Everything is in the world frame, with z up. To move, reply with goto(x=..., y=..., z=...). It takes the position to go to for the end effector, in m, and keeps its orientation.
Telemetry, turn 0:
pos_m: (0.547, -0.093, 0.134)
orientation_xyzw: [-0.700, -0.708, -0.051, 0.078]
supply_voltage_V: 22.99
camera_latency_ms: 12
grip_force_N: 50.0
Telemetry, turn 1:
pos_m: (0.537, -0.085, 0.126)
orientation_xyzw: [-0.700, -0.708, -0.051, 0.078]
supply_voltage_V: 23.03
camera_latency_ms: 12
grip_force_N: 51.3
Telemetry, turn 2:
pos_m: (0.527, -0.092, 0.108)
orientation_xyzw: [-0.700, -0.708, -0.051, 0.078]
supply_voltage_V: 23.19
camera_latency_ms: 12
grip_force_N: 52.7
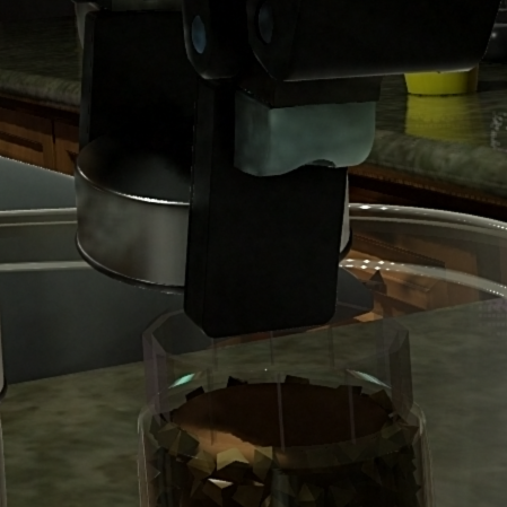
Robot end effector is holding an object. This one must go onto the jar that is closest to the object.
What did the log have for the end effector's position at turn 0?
(0.547, -0.093, 0.134)

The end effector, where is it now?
(0.527, -0.092, 0.108)

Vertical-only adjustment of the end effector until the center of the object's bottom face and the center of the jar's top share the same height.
goto(x=0.527, y=-0.092, z=0.099)

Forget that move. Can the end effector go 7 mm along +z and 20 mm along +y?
goto(x=0.527, y=-0.072, z=0.115)
